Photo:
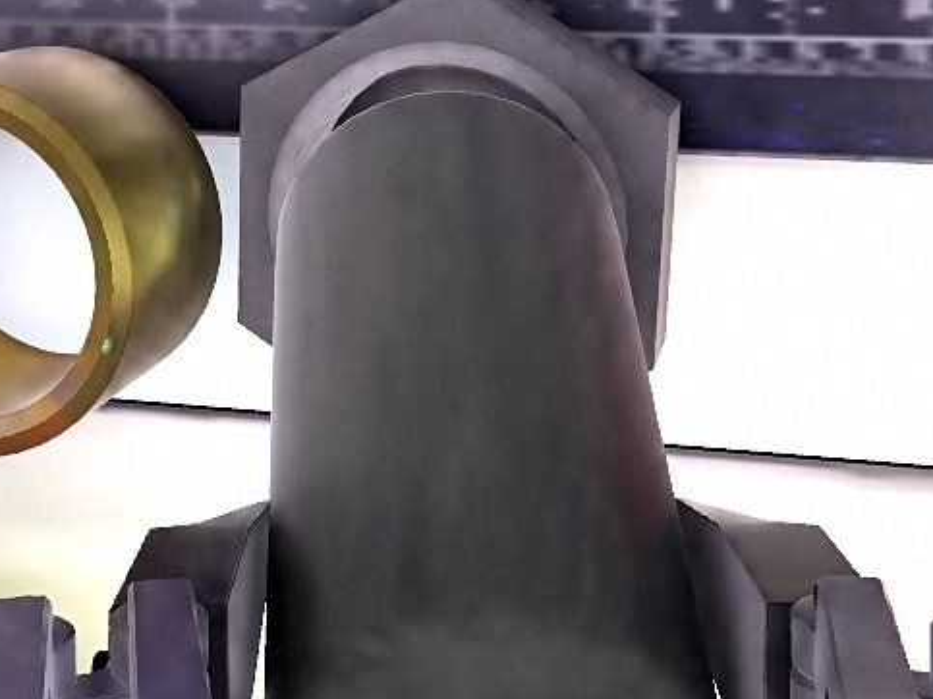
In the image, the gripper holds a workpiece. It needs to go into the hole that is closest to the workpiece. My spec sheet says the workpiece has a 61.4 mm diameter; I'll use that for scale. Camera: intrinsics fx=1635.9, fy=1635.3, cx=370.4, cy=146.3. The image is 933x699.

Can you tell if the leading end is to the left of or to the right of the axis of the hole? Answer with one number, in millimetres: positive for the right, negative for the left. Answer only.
4.0
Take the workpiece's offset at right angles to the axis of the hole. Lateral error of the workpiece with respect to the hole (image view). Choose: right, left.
Right
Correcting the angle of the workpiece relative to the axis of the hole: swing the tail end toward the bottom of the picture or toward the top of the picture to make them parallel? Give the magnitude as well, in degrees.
17 deg up
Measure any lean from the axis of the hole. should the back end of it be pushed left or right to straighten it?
left
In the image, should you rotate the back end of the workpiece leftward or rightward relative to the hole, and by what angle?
Leftward, 16°
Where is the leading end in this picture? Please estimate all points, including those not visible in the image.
(445, 238)
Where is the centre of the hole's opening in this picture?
(442, 225)
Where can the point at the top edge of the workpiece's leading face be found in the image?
(449, 87)
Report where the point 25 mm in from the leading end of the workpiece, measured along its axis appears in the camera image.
(451, 312)
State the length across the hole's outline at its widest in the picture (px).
324
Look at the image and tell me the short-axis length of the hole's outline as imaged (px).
305
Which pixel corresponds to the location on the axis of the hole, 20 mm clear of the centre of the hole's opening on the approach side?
(415, 249)
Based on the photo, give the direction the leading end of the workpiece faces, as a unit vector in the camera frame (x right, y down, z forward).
[-0.01, -0.45, 0.89]
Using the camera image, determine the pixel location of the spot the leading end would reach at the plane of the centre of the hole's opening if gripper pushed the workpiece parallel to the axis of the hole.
(462, 222)
